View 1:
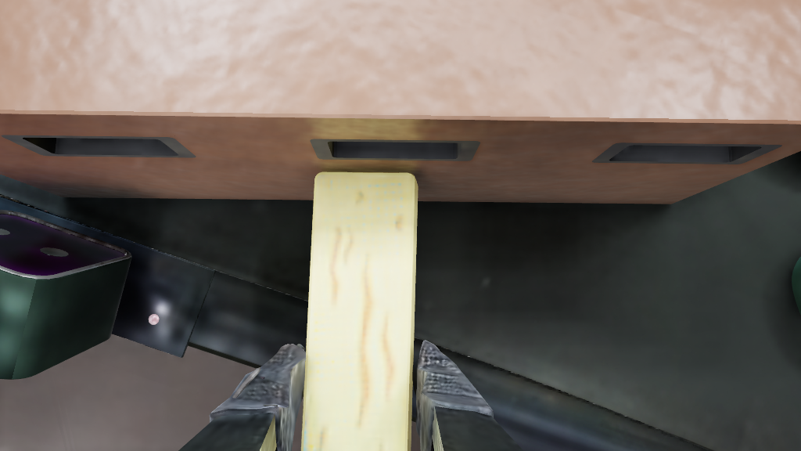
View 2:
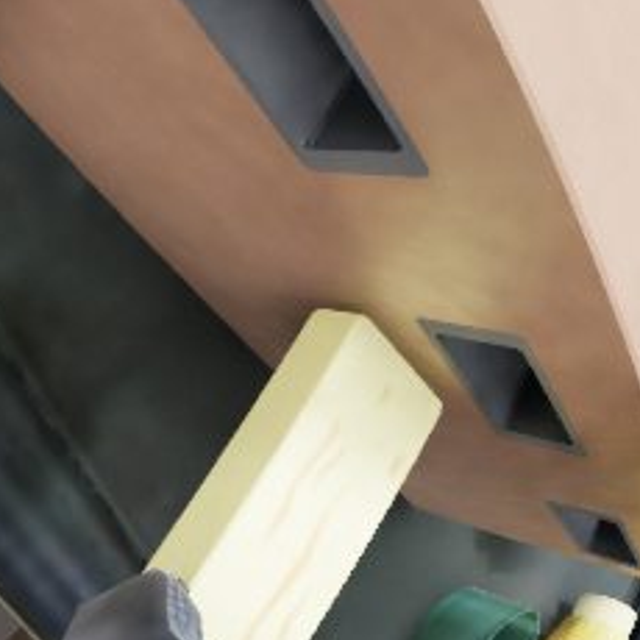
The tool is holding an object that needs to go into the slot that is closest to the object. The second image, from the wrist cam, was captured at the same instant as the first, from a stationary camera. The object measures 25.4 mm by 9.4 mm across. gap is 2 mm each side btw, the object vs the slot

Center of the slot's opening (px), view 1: [395, 150]
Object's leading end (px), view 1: [367, 175]
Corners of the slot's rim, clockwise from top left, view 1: [326, 141], [463, 143], [456, 159], [332, 157]
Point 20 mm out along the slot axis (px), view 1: [394, 238]
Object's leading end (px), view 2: [384, 356]
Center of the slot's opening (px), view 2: [509, 394]
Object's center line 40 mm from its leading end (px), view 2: [239, 593]
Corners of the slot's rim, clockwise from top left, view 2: [432, 332], [521, 349], [575, 446], [500, 428]
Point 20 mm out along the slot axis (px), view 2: [449, 520]
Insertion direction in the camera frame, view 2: [0.50, -0.75, 0.44]
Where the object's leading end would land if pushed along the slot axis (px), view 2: [389, 347]
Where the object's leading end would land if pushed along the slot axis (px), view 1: [367, 169]

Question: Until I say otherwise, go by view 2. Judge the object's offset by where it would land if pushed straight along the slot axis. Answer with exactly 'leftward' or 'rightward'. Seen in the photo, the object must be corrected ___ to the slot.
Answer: rightward

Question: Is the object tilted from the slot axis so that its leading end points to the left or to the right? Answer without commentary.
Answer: Right

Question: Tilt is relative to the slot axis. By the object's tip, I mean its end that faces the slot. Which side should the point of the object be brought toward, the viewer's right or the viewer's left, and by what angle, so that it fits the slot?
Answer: The viewer's left, 2°

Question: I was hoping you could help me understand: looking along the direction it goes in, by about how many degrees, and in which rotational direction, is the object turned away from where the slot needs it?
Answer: 6° counterclockwise

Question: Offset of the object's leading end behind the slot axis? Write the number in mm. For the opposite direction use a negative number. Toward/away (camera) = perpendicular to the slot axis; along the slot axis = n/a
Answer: 4

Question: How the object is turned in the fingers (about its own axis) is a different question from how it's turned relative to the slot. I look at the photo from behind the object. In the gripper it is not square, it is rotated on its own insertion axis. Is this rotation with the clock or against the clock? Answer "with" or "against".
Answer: against

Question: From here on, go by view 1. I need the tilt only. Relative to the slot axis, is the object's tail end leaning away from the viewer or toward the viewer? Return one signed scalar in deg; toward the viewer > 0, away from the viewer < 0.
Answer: -1

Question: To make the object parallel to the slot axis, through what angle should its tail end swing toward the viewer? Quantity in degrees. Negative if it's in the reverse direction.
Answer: 1
